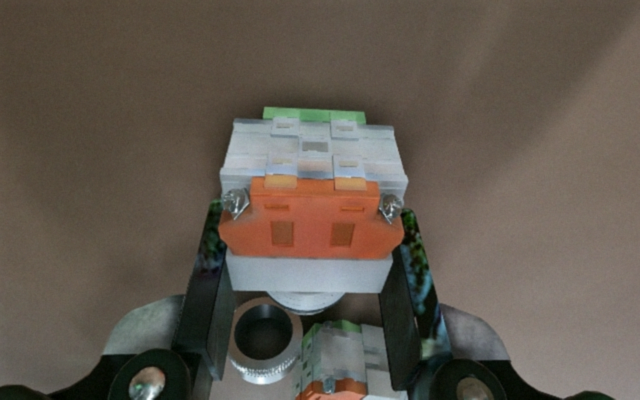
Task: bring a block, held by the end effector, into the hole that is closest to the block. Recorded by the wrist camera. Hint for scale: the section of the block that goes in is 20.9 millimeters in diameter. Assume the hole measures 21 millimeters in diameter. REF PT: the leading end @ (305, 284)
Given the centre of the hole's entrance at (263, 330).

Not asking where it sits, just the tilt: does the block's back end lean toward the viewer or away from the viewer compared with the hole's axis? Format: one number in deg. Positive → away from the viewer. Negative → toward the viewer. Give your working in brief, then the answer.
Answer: If it were straight, the block would be seen about 33° from end-on
It's seen about 30° from end-on
Its back end leans 33 - 30 = 3° toward the viewer, so its leading end points away from the viewer
Answer: -3

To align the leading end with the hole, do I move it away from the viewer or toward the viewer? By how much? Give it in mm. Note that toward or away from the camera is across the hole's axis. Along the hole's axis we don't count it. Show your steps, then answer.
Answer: Leading end at (305, 284), hole at (263, 330)
Gap along the axis ≈ 27.9 mm
Pushed straight in, it lands at (302, 326)
Its miss has a component of 1.6 px away from the viewer
Scale that way ≈ 2.58 px/mm
Offset = 1.6 / 2.58 = 0.6 mm
Answer: 0.6 mm toward

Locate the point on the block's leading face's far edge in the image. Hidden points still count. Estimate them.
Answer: (303, 256)

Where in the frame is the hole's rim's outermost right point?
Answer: (293, 328)

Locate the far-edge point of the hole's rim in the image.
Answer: (264, 304)

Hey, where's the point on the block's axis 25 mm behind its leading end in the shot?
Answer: (308, 236)

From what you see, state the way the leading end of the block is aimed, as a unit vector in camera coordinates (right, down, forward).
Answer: [-0.07, 0.69, 0.72]

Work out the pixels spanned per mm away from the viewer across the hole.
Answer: 2.6

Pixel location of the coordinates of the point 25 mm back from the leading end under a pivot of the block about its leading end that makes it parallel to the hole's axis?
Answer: (308, 231)
